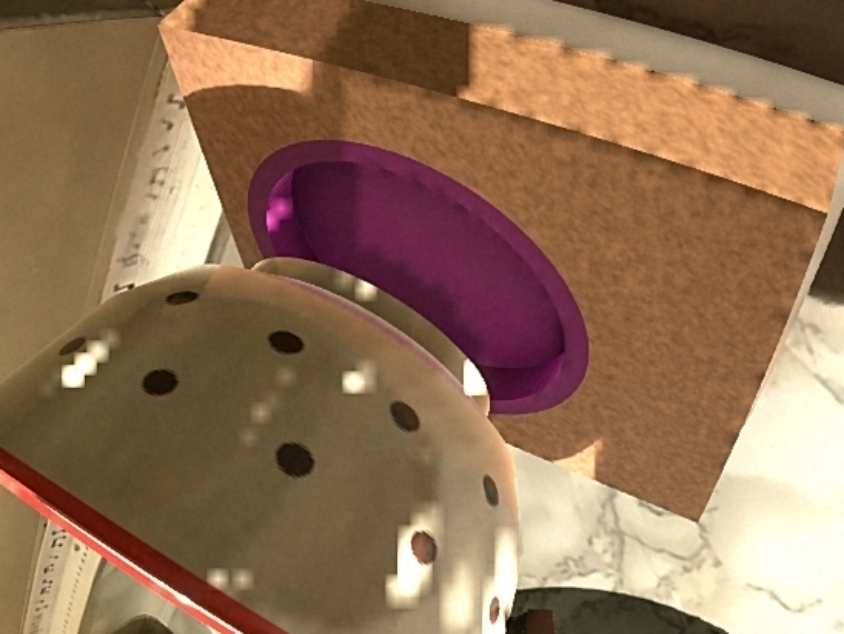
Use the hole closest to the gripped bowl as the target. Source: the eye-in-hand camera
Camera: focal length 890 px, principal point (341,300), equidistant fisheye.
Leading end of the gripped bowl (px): (365,348)
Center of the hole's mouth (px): (407,292)
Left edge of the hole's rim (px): (268,198)
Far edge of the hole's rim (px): (366,353)
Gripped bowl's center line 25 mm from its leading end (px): (298,454)
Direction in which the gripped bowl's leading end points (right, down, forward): [0.50, -0.77, 0.39]
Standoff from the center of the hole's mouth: 25.0 mm
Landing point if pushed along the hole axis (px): (426,259)
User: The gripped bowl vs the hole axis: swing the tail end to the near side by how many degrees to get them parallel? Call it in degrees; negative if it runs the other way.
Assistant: +5
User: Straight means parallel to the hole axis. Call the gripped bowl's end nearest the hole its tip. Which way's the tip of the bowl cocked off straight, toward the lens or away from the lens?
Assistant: Toward
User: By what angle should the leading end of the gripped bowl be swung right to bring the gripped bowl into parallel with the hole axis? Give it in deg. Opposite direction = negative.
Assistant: +2
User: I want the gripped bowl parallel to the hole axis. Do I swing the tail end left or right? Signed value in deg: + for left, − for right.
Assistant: +2
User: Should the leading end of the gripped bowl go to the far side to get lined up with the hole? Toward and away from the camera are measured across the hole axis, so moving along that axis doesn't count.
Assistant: Yes
